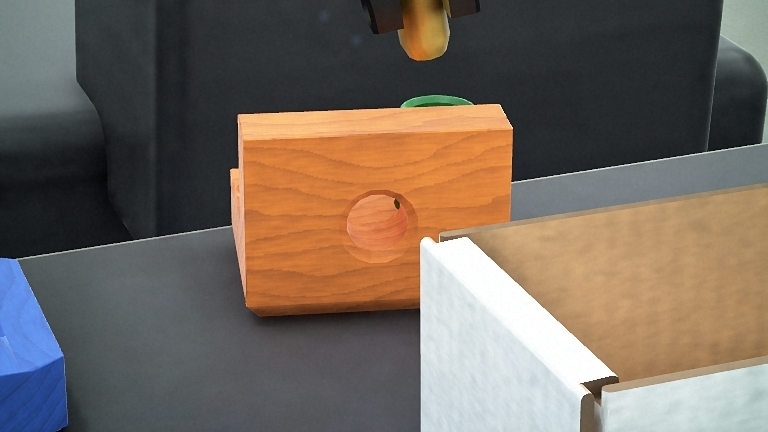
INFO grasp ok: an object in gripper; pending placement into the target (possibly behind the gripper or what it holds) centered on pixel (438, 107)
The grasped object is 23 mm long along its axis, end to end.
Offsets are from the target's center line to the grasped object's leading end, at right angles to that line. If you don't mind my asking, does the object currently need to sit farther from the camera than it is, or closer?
closer
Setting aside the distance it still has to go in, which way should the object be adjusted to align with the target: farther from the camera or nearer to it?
Nearer
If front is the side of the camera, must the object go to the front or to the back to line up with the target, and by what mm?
To the front, 3.8 mm.
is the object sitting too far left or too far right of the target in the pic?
too far left
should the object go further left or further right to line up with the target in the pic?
further right
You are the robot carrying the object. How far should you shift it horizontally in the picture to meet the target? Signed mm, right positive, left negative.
+2.6 mm
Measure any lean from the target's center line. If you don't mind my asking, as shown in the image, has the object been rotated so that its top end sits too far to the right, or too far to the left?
Its top end sits 10.8° too far to the left.
